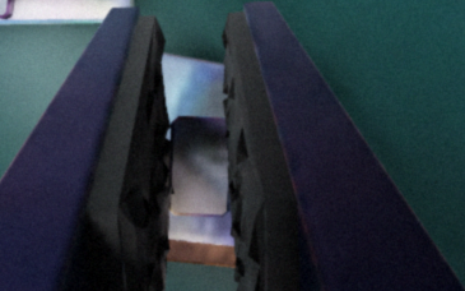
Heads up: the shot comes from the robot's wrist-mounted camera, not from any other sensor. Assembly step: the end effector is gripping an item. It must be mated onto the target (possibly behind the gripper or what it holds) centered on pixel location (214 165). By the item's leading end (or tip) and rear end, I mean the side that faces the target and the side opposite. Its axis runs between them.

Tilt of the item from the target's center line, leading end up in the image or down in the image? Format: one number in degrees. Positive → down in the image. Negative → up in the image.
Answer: -0.7

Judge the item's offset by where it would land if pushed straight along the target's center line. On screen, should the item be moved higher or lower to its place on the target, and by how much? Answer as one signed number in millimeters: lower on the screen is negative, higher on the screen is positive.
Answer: -3.0 mm

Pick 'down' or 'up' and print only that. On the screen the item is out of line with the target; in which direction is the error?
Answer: up

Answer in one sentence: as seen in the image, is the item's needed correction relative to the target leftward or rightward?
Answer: Its needed correction is rightward.
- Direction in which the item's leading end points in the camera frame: [-0.01, -0.14, 0.99]
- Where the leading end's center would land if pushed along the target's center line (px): [202, 149]
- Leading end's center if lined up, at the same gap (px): [216, 187]
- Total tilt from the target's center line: 0.9 degrees
